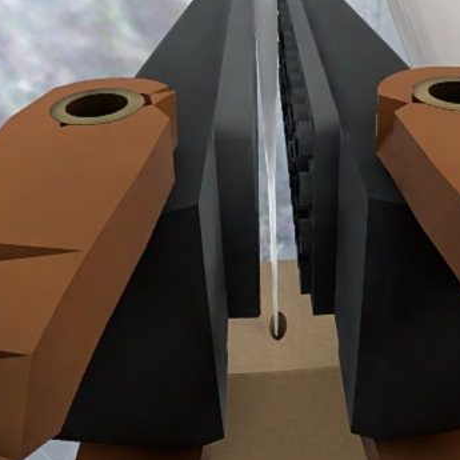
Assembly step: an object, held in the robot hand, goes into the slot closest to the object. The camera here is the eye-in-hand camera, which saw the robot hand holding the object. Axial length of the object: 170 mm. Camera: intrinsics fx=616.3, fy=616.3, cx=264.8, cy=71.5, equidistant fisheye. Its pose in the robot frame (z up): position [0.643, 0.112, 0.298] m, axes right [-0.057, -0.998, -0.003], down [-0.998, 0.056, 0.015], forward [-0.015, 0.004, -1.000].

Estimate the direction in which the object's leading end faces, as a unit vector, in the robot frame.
[-1.00, 0.02, -0.09]

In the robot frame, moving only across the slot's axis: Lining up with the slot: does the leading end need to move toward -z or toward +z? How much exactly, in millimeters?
-z, 2.8 mm

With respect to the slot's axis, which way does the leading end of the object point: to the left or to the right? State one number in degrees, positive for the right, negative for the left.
-1.5

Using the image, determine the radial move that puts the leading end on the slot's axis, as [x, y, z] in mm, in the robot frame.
[0.6, -0.4, -2.8]

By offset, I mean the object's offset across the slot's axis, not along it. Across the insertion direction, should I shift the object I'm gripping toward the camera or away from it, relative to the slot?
I should shift it away from the camera.

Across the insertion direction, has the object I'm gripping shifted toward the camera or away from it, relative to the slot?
It has shifted toward the camera.

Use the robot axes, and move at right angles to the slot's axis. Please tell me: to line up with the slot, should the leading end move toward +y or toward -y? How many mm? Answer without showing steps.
-y, 0.4 mm

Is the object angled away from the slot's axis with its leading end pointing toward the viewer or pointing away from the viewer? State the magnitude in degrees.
toward, 7.4 degrees
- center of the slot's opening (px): (278, 325)
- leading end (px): (276, 332)
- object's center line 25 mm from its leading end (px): (272, 211)
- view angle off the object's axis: 59.5 degrees
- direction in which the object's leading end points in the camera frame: [0.03, 0.99, 0.11]
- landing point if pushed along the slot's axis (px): (276, 334)
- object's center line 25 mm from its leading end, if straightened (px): (269, 218)
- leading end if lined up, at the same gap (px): (278, 323)
